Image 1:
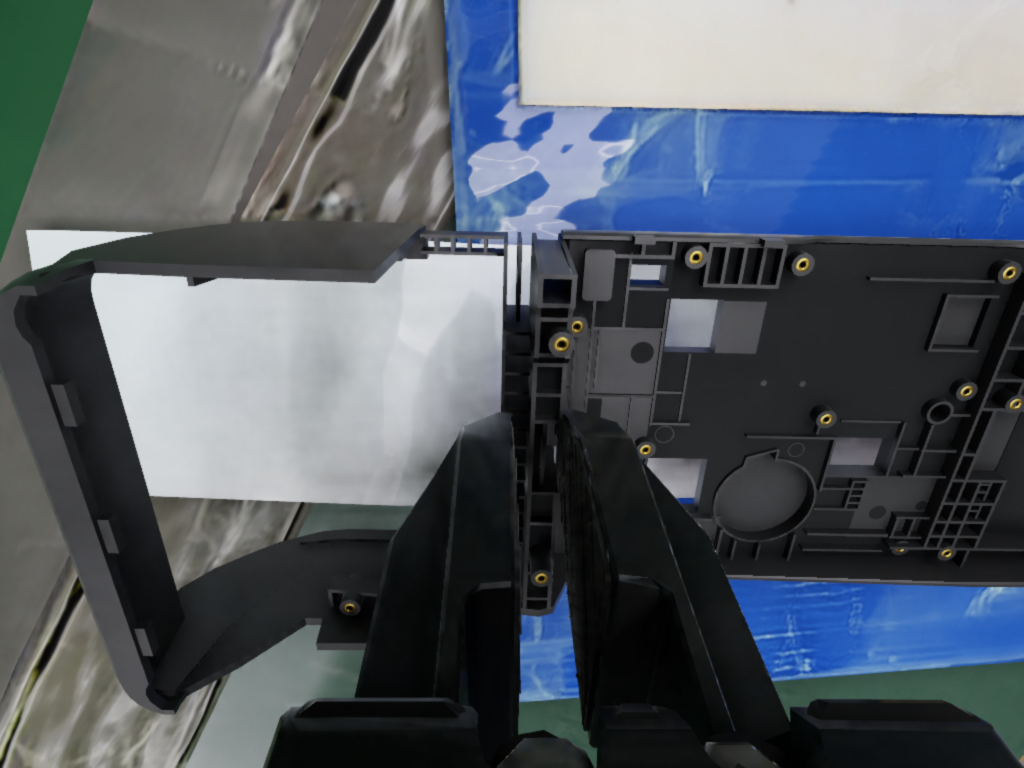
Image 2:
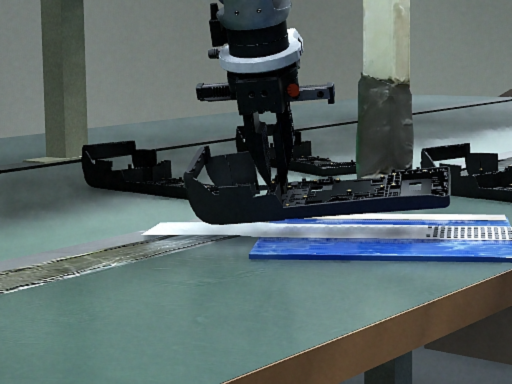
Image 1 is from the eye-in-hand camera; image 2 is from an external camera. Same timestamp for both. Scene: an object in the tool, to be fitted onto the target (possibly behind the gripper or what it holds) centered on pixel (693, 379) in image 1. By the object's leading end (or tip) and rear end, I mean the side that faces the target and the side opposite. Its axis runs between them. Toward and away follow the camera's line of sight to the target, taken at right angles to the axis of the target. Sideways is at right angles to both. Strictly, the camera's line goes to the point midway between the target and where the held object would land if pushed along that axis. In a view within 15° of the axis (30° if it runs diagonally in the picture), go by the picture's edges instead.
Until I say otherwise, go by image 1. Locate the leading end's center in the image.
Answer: [738, 407]
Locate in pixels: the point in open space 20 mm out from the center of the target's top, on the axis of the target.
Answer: [728, 397]
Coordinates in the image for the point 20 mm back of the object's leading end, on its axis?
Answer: [777, 455]
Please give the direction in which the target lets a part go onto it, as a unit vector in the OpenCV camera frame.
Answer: [-0.09, -0.22, 0.97]
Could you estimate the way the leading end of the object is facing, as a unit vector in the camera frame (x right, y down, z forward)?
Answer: [0.00, -0.42, 0.91]
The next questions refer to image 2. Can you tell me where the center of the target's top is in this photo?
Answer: [332, 230]
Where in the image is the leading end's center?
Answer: [332, 201]
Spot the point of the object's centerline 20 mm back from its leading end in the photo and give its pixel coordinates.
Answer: [329, 178]
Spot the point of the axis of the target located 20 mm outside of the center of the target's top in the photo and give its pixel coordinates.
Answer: [332, 207]
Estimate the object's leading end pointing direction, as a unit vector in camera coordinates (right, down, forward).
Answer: [0.13, 0.94, 0.32]
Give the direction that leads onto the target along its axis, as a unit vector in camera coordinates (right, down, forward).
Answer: [0.01, 0.99, 0.14]
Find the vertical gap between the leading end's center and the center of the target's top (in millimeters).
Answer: 25
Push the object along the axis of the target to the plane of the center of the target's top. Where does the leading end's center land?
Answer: [332, 230]
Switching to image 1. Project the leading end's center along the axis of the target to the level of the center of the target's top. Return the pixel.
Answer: [692, 382]
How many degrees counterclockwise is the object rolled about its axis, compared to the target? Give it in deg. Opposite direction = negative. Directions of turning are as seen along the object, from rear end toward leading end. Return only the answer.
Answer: 0
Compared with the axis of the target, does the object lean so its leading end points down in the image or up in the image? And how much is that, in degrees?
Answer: 13° up
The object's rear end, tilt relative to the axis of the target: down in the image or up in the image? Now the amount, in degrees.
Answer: 13° down
